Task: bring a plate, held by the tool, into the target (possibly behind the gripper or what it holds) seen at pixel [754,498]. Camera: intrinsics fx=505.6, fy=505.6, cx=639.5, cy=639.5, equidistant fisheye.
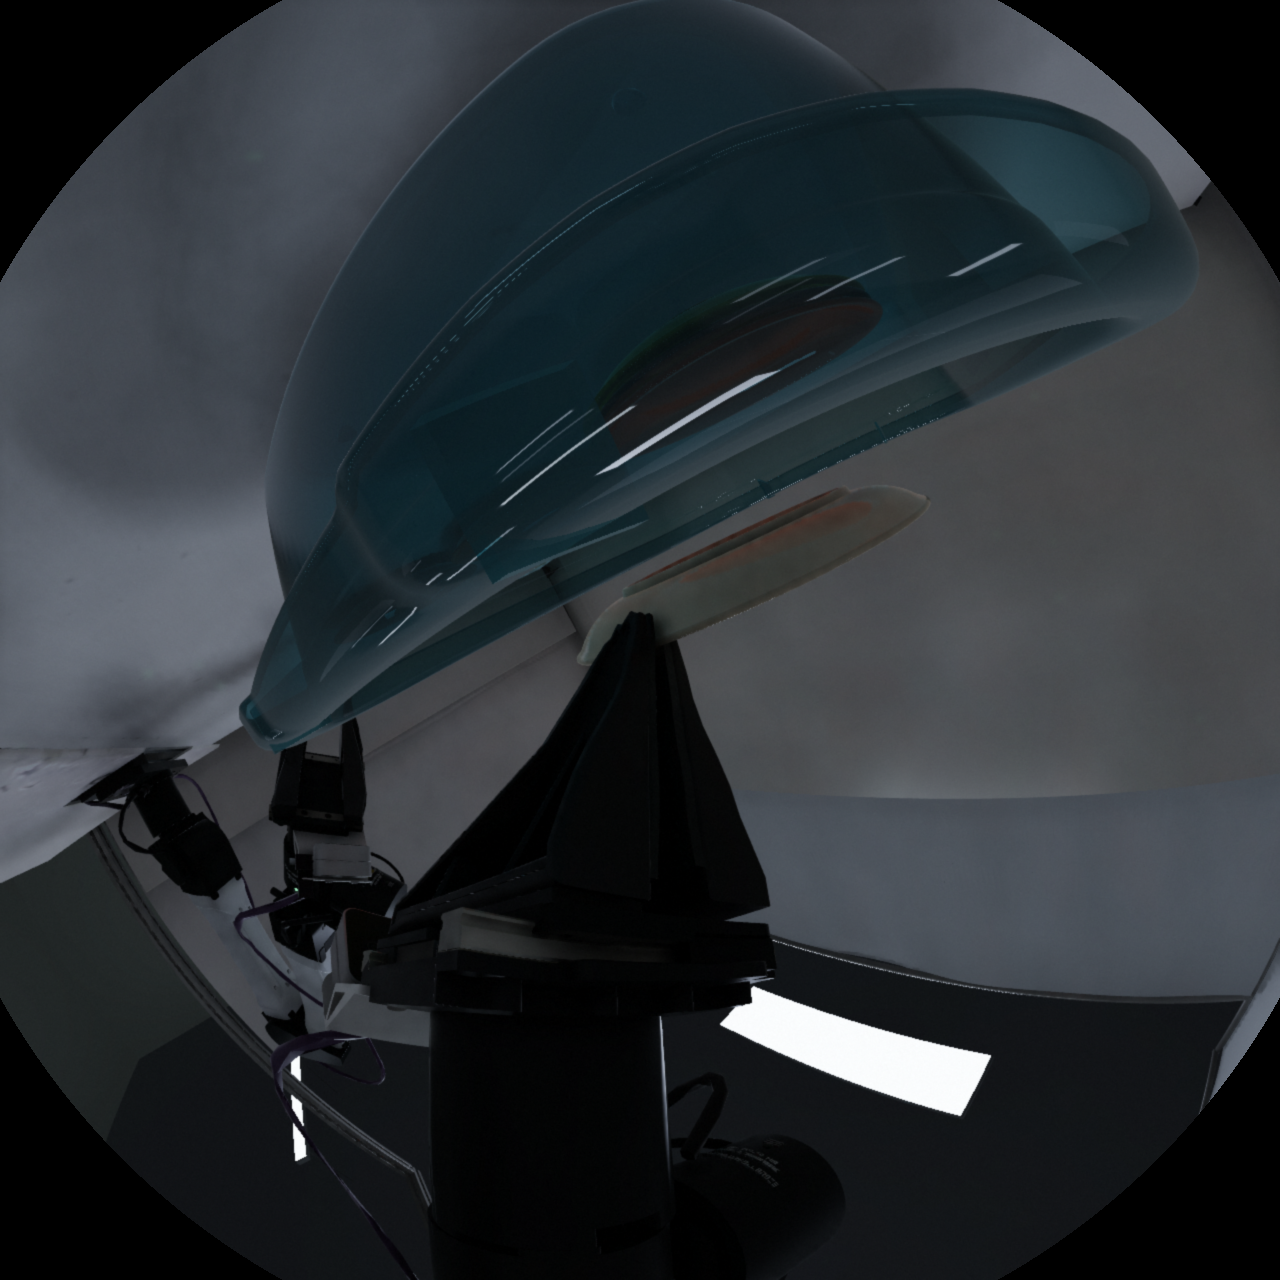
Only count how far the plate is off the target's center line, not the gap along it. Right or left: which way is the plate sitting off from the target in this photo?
left
